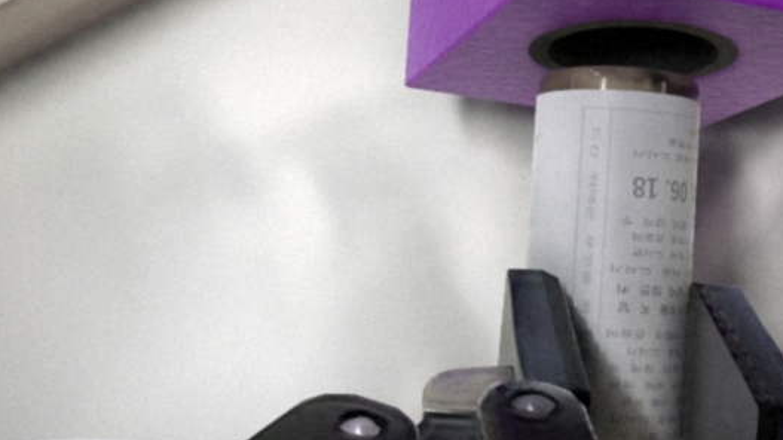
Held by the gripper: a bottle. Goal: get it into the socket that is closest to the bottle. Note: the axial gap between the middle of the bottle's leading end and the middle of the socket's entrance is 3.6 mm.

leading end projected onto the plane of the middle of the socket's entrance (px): (619, 53)
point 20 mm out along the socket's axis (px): (627, 185)
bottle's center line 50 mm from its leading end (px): (600, 416)
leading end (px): (618, 76)
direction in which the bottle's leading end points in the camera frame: [0.07, -0.99, 0.08]
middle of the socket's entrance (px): (631, 54)
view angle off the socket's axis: 72°

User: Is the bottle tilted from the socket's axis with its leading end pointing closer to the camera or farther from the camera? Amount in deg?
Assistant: closer, 8°

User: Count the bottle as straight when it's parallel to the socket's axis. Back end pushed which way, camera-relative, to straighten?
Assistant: Toward the camera.
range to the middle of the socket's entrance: 17.7 cm
